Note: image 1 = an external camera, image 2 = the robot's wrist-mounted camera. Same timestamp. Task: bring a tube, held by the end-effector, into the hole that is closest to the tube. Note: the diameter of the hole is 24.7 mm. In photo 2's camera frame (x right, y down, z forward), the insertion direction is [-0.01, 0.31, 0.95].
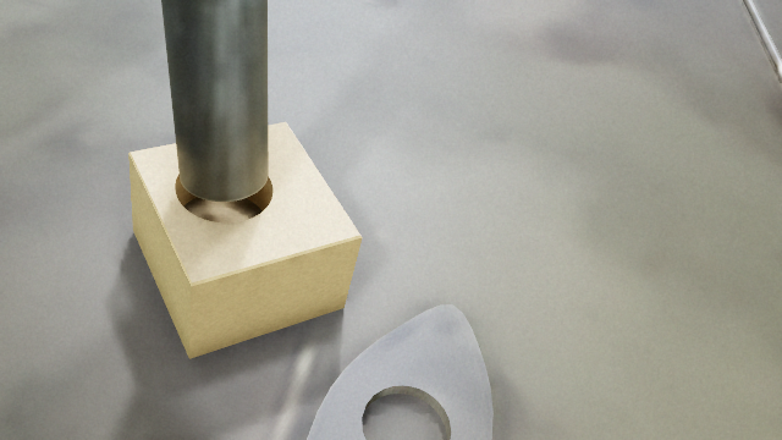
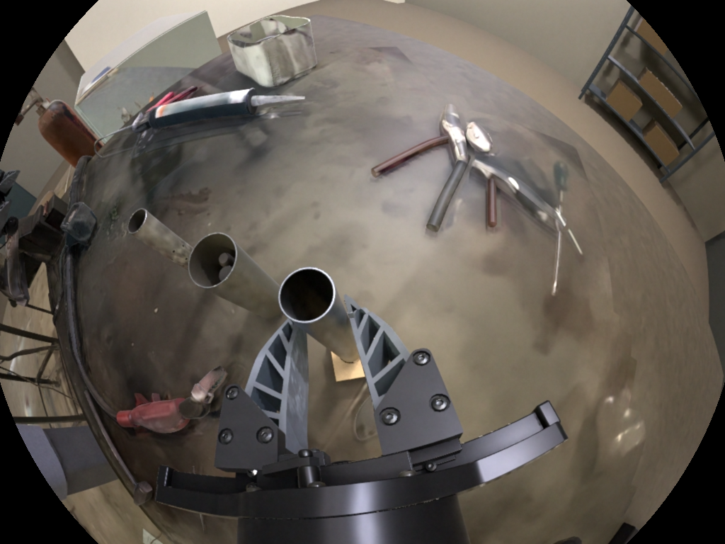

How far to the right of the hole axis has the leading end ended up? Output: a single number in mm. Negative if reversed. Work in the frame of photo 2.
-0.3

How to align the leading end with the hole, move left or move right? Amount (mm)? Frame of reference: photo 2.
Right, 0.3 mm

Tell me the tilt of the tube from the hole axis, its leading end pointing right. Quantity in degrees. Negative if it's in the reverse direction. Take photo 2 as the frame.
4

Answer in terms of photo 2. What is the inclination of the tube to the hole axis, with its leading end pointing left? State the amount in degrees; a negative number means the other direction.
-4

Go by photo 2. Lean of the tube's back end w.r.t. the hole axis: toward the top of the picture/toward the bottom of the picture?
Up
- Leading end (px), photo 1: [224, 174]
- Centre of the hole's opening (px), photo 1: [224, 187]
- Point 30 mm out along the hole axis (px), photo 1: [230, 94]
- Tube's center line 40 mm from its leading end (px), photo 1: [216, 30]
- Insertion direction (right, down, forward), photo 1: [-0.20, 0.68, 0.71]
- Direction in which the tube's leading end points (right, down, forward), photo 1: [-0.10, 0.75, 0.66]
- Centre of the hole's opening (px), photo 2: [350, 350]
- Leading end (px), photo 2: [350, 350]
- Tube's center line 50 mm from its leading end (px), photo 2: [343, 342]
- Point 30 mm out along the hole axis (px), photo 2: [349, 350]
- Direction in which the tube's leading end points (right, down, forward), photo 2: [0.06, 0.42, 0.91]
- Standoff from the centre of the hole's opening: 4.6 mm
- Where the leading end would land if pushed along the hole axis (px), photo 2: [350, 350]
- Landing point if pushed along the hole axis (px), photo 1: [223, 187]
